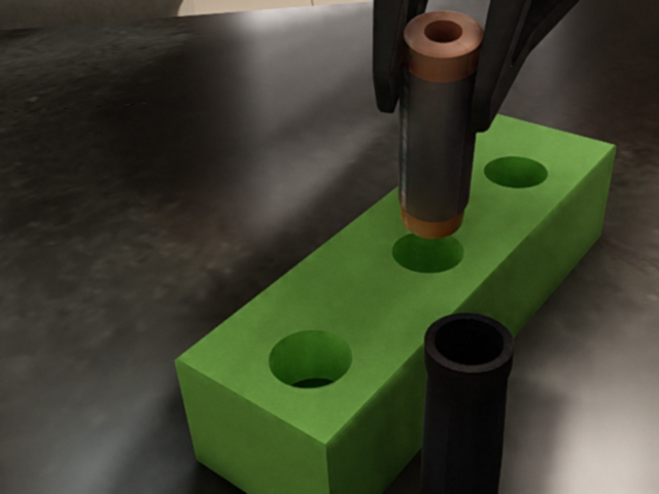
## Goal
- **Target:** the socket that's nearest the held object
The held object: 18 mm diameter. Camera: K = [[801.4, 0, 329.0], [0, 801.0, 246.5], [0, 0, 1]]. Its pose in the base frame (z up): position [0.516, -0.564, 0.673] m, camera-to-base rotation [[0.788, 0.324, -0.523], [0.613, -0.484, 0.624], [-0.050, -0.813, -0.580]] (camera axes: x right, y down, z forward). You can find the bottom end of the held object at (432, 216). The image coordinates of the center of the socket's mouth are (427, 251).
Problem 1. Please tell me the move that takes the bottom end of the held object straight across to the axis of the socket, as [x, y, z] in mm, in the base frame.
[-1.9, 1.5, 0.0]

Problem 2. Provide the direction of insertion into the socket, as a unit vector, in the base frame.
[0.00, 0.00, -1.00]

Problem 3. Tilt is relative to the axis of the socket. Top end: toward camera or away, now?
toward

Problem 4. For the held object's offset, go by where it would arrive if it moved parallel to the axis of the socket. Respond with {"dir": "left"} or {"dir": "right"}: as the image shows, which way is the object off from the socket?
{"dir": "right"}

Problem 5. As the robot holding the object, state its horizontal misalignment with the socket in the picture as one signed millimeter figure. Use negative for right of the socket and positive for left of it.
-1 mm

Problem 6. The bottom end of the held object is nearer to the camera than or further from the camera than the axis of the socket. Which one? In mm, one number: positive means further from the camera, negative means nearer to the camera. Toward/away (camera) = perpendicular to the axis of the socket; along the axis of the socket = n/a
-2

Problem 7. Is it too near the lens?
Yes

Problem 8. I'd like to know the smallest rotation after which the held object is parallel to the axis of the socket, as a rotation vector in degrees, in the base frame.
[-12, -9, 0]

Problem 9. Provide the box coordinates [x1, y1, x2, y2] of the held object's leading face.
[400, 193, 463, 240]

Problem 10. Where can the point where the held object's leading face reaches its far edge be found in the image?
(432, 193)

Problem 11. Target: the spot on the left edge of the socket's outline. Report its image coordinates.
(391, 250)

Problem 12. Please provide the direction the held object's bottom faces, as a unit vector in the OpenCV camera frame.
[0.06, 0.64, 0.77]

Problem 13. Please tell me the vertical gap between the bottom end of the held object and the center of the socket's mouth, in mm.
13

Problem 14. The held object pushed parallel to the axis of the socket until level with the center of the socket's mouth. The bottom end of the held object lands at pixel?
(430, 256)

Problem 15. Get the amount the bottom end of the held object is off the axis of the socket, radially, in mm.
2
